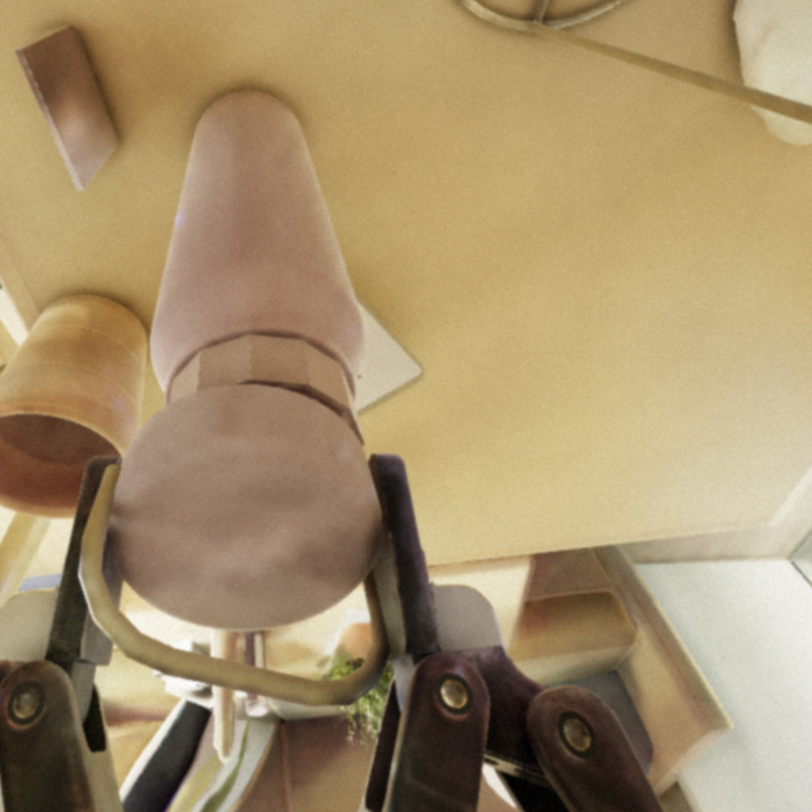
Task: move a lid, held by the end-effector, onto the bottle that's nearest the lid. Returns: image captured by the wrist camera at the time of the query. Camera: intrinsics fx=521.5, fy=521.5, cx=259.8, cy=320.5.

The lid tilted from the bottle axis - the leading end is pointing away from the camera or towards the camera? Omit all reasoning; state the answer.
Away

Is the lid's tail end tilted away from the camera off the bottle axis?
No

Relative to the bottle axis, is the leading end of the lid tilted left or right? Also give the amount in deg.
1° right

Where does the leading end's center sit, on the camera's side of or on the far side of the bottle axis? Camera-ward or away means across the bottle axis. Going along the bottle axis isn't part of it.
Camera's side
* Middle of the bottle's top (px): (262, 453)
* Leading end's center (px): (245, 484)
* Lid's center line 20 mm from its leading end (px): (245, 555)
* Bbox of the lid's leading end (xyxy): [121, 382, 368, 565]
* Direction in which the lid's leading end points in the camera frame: [-0.02, -0.47, 0.88]
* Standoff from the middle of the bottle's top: 11.5 mm
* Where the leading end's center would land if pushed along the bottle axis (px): (245, 446)
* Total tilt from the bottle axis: 9°
